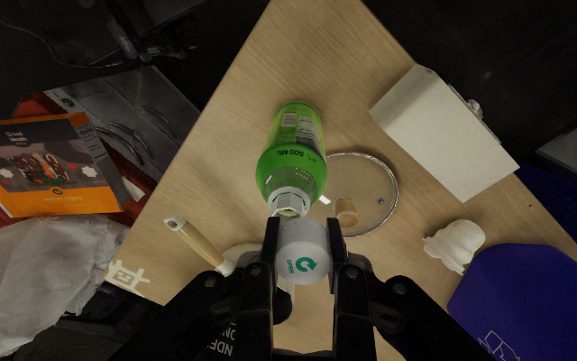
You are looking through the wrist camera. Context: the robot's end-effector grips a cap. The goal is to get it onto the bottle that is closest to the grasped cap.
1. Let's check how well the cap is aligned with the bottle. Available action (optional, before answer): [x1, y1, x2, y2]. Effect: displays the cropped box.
[230, 140, 380, 290]
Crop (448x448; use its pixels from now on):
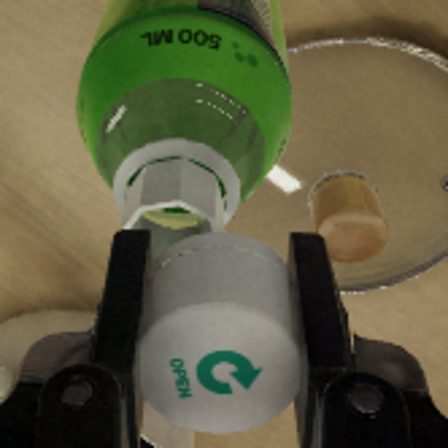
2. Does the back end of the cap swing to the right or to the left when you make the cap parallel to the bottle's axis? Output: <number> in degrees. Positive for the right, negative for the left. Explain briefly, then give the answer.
Leading end at x=218, y=294
20 mm back along its center line: x=218, y=370
If it were straight, that would be at x=217, y=379
The difference has a component of 0.3 px to the right
At about 5.86 px/mm, that's 0.3 / 5.86 = 0.1 mm
Its back end leans asin(0.1 / 20) = 0° that way
Answer: 0
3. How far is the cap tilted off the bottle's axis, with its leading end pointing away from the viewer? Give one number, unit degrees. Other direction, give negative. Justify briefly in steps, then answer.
If it were straight, the cap would be seen about 45° from end-on
It's seen about 39° from end-on
Its back end leans 45 - 39 = 6° toward the viewer, so its leading end points away from the viewer
Answer: 6
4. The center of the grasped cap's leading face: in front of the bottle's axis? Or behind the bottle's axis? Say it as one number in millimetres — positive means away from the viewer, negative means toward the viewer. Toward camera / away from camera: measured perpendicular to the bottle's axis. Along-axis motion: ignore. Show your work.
Leading end at x=218, y=294, bottle at x=172, y=241
Gap along the axis ≈ 26.9 mm
Pushed straight on, it lands at x=220, y=207
Its miss has a component of 37.2 px toward the viewer
Scale that way ≈ 3.35 px/mm
Offset = 37.2 / 3.35 = 11.1 mm
Answer: -11.1
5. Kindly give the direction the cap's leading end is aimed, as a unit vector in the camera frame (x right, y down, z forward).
[0.06, -0.43, 0.90]
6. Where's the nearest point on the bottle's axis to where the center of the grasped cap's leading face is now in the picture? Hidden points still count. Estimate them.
x=163, y=330
